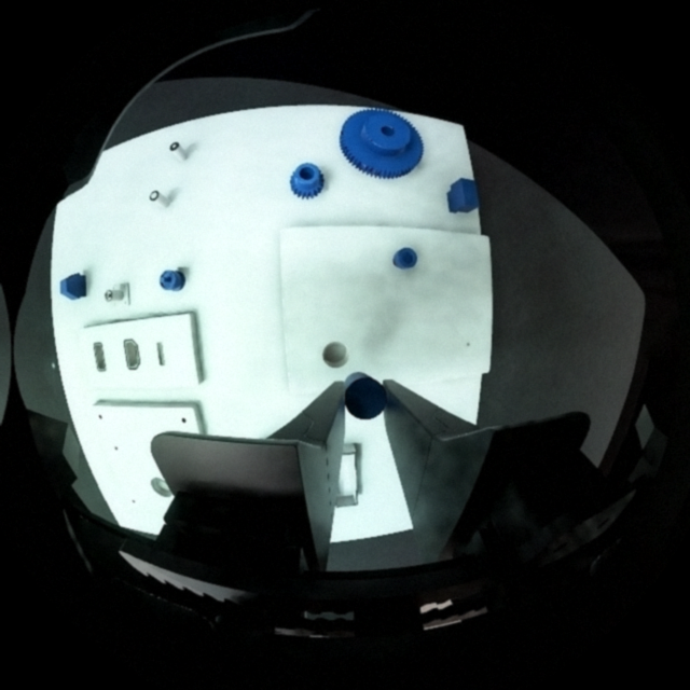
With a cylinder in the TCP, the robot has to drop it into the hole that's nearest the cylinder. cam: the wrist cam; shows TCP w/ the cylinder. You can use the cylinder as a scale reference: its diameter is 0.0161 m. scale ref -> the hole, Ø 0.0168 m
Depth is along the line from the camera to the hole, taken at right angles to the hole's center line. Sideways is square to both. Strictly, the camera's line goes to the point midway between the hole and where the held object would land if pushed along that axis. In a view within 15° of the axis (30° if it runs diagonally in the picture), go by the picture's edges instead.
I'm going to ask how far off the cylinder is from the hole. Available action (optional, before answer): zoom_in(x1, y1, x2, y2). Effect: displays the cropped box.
zoom_in(260, 280, 450, 470)
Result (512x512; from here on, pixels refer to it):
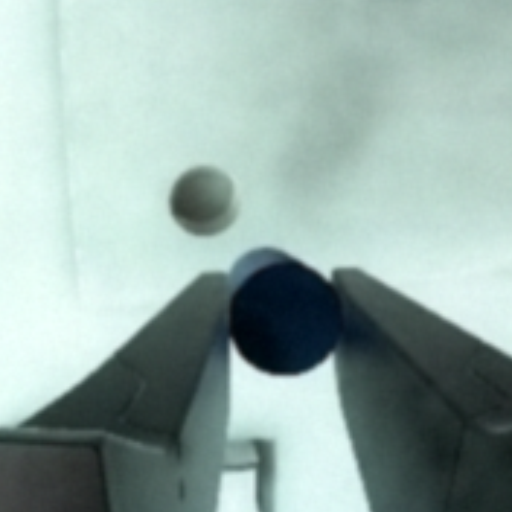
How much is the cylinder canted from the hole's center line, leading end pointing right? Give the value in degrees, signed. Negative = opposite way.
0.2
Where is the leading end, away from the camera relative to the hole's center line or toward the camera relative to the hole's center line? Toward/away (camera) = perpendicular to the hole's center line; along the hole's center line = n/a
away
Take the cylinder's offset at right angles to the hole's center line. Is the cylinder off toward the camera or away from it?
away
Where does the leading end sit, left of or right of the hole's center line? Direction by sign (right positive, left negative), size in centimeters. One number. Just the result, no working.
0.20
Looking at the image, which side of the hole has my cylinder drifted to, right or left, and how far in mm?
Right, 2.0 mm
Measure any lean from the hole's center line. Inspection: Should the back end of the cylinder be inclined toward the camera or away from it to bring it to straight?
The back end should be inclined 14.6° away from the camera.
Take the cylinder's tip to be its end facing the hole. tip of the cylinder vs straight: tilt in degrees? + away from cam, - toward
+14.6°
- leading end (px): [265, 286]
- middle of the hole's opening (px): [206, 201]
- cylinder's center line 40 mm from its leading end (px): [281, 311]
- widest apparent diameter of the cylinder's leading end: 78 px
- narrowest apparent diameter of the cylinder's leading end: 77 px
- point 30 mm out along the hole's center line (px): [222, 231]
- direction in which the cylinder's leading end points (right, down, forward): [-0.01, 0.06, 1.00]
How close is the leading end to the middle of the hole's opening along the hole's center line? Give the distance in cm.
Hard to tell when looking along the axis: probably 1.50 to 3.30 cm. A side view would settle it.
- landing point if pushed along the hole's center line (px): [245, 253]
